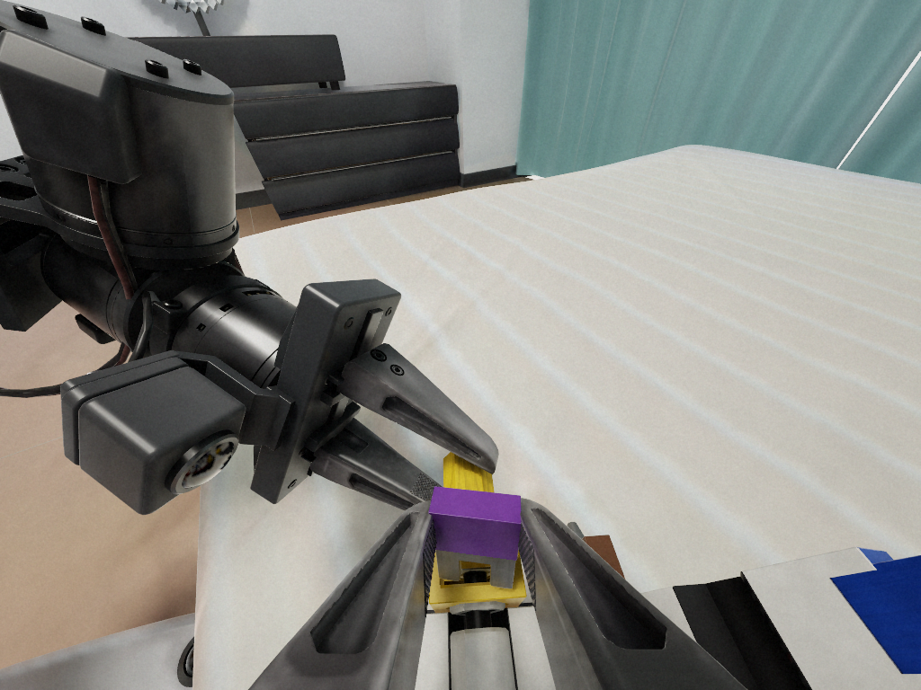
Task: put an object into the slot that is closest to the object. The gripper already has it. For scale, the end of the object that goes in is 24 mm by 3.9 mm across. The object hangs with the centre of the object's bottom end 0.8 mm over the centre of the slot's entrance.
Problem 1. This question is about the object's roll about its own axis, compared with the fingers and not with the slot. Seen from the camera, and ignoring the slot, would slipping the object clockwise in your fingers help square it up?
No
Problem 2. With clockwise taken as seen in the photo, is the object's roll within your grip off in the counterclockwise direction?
No
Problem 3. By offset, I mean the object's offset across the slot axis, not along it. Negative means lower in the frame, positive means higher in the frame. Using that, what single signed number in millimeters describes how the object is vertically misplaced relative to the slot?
-2.2 mm
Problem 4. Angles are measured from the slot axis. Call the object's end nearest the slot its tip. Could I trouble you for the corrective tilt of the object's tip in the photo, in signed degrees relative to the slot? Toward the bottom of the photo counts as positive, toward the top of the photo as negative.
-14°
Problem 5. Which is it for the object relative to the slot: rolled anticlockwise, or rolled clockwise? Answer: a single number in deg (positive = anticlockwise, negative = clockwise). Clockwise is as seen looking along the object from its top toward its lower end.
-10
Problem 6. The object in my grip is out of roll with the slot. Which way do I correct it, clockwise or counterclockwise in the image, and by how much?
Counterclockwise, by 10°.
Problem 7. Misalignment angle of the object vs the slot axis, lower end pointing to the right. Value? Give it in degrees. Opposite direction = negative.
0
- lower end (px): (475, 581)
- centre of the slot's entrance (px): (476, 573)
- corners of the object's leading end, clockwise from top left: (443, 571), (509, 581), (509, 590), (441, 580)
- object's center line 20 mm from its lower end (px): (475, 549)
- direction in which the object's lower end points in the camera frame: [0.02, 0.87, 0.49]
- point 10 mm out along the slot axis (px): (476, 566)
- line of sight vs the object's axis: 22°
